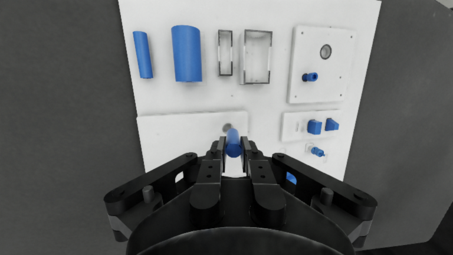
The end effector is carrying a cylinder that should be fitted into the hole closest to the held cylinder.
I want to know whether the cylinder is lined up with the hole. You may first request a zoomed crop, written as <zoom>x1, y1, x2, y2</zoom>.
<zoom>190, 100, 290, 200</zoom>
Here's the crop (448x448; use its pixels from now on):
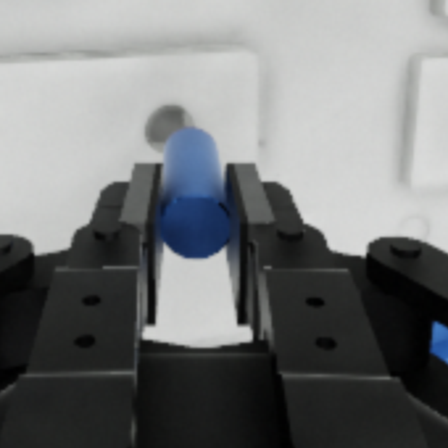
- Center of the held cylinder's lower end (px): [190, 152]
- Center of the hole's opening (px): [169, 129]
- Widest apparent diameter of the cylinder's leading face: 55 px
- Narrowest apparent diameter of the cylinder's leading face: 51 px
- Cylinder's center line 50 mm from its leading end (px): [193, 227]
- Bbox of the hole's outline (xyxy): [145, 105, 194, 154]
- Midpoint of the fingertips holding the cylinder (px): [195, 212]
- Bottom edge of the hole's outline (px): [169, 154]
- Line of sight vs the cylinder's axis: 19°
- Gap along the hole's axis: 2.7 cm
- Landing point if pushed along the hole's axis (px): [168, 129]
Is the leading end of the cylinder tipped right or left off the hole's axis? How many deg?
Right, 15°
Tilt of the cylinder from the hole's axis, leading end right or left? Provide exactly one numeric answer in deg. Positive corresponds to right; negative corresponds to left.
15
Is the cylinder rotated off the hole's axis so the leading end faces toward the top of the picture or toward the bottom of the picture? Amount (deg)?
Up, 2°
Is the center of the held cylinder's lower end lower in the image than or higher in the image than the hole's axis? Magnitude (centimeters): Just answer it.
0.0 cm
